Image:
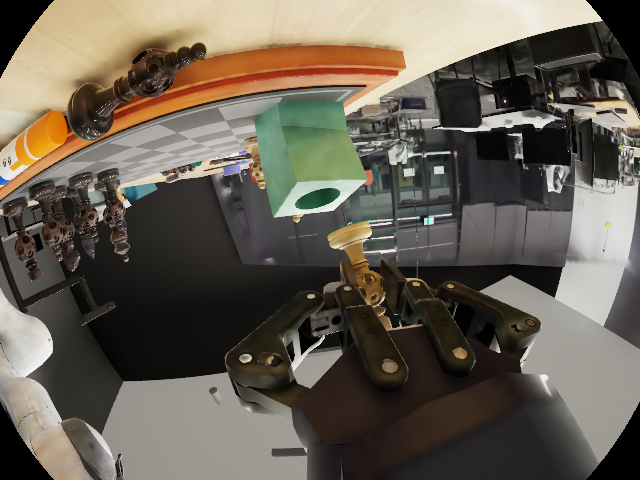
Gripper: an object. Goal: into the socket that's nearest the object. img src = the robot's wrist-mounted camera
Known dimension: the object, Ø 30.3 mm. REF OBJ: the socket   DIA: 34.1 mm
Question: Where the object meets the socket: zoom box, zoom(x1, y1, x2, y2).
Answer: zoom(250, 120, 440, 310)
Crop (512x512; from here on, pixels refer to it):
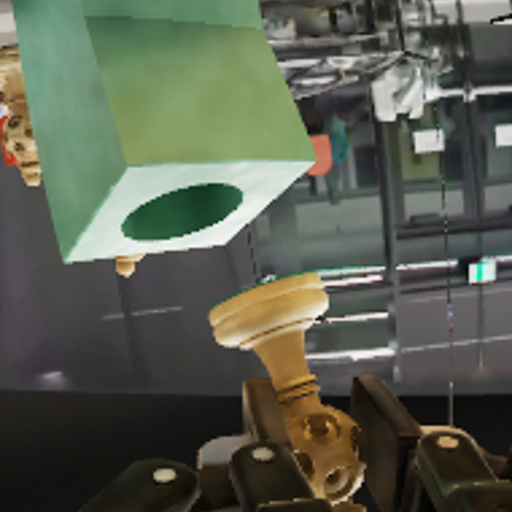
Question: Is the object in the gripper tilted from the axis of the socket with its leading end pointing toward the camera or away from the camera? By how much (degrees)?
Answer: 3° toward
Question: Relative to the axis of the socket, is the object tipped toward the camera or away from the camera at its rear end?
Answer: Away
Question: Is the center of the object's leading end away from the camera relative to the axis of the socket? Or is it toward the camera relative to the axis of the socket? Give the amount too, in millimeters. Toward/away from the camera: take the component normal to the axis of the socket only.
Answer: 1 mm toward
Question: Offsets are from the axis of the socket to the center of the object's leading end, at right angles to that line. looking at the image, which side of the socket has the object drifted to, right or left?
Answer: right
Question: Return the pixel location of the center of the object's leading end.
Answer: (263, 291)
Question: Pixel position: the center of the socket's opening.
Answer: (182, 214)
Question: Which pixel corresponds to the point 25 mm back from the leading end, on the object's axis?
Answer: (294, 385)
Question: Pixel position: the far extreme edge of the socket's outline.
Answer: (191, 234)
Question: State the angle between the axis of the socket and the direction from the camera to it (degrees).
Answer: 69
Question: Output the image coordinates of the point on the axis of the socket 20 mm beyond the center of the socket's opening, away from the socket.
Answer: (204, 283)
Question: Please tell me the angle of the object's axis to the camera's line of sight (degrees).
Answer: 80
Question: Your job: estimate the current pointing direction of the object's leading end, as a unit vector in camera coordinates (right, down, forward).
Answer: [-0.30, -0.94, 0.16]
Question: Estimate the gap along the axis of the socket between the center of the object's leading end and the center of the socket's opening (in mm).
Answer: 27
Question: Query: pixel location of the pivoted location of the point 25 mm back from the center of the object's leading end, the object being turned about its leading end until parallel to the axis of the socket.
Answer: (293, 385)
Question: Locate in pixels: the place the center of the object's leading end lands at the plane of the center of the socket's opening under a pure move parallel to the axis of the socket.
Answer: (231, 197)
